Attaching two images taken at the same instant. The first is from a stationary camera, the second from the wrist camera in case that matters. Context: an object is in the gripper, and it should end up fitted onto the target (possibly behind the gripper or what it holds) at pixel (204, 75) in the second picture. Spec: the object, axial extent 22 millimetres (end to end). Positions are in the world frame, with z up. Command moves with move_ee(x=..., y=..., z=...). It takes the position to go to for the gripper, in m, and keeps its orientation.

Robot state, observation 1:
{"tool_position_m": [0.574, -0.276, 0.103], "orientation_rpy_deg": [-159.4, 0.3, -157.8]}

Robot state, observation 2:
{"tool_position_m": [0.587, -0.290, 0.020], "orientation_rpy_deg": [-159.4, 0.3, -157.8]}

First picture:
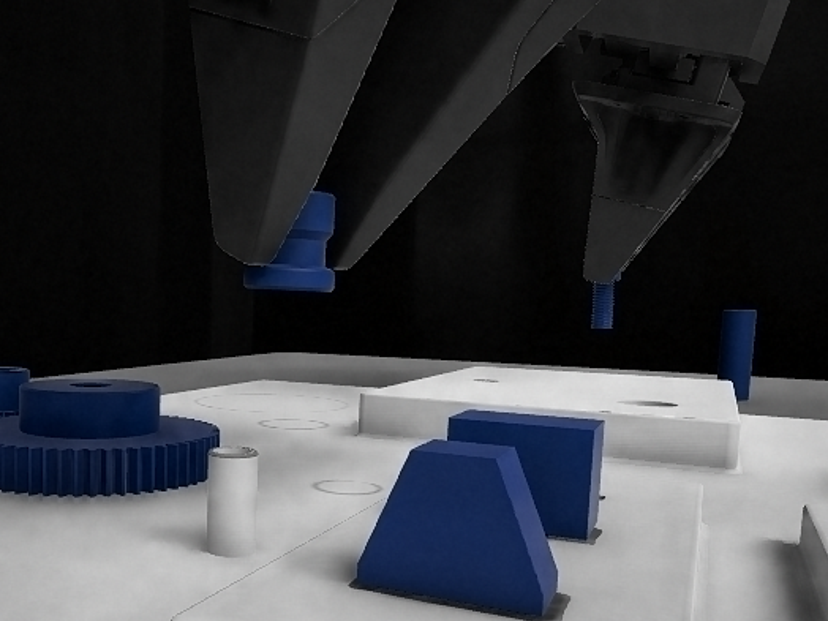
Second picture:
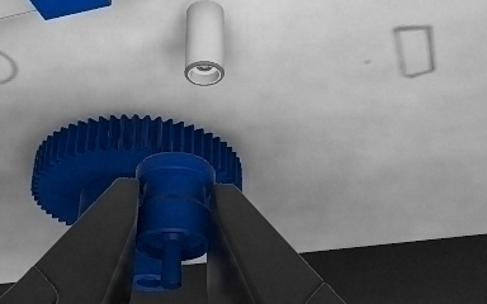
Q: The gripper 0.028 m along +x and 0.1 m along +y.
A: move_ee(x=0.615, y=-0.190, z=0.020)
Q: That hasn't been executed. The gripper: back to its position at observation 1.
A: move_ee(x=0.574, y=-0.276, z=0.103)
